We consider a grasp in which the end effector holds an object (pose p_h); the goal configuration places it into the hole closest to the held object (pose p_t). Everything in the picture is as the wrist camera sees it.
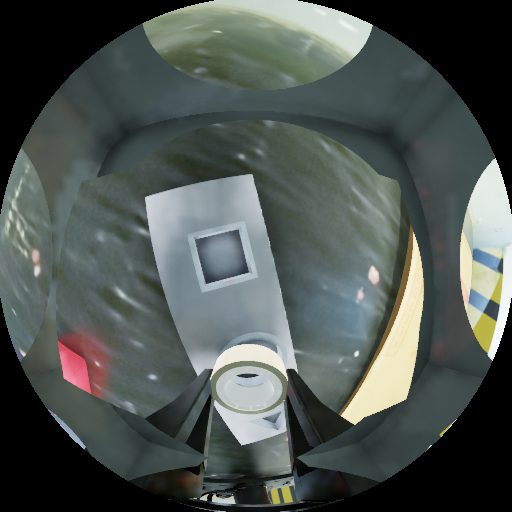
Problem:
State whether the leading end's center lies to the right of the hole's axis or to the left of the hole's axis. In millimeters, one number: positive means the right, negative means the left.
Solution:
-5

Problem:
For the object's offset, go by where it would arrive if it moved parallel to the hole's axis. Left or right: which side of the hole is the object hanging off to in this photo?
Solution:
left

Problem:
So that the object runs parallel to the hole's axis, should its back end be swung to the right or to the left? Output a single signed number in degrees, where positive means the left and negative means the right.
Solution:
-13

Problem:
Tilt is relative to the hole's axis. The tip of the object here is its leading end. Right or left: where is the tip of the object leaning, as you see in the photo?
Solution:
right

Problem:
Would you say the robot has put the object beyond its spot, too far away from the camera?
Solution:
No
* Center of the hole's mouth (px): (254, 363)
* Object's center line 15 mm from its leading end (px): (249, 388)
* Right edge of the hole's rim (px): (281, 352)
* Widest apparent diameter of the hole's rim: 60 px
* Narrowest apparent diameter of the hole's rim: 46 px
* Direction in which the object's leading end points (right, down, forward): [-0.01, 0.01, 1.00]
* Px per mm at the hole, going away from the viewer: 1.1
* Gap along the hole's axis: 19 mm
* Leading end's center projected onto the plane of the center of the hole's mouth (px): (243, 357)
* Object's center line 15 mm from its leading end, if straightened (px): (255, 388)
